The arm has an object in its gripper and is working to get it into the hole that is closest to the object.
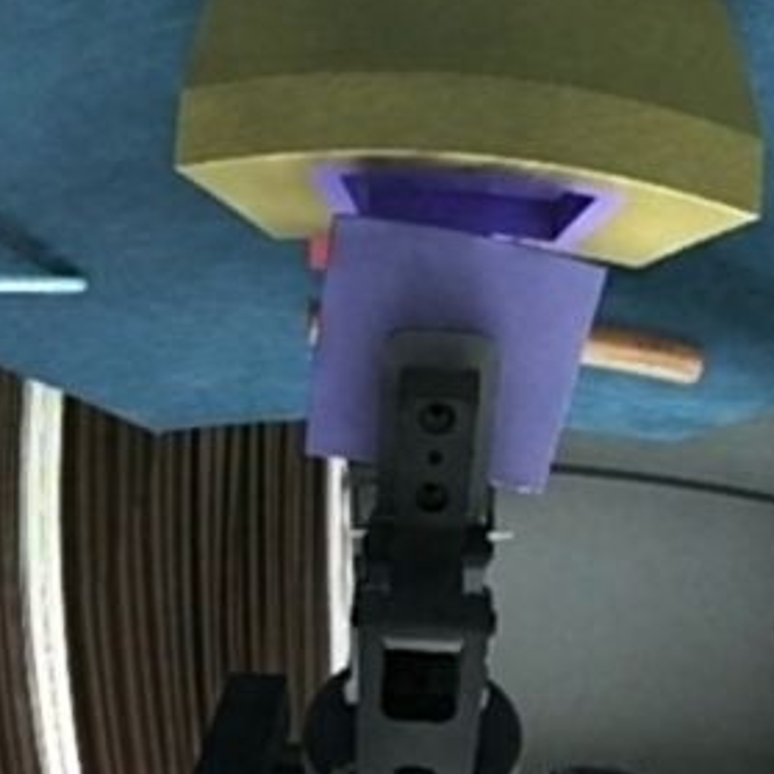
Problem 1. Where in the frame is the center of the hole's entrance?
[464, 209]

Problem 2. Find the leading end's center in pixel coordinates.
[467, 235]

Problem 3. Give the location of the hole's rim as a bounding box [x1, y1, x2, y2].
[338, 175, 597, 242]

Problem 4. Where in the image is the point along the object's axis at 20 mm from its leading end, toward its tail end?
[449, 317]

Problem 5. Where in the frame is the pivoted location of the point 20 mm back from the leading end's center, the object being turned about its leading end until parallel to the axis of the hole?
[460, 319]

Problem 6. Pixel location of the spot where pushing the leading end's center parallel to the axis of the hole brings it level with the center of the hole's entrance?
[469, 194]

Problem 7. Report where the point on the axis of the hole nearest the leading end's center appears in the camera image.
[461, 246]

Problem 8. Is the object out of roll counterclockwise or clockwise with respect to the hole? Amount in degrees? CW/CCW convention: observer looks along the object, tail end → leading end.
clockwise, 2°

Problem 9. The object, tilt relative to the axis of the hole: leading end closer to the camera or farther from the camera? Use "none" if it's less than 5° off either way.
closer

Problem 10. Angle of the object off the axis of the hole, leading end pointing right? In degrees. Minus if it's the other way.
+7

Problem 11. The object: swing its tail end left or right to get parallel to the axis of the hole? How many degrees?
right, 7°

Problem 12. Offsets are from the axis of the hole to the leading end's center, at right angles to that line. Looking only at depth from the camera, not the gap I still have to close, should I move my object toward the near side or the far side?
Toward the far side.

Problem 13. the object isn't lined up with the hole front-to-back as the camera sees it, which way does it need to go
back, away from the camera

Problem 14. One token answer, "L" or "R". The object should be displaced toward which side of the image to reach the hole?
L

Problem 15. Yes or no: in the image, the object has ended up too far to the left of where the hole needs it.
No
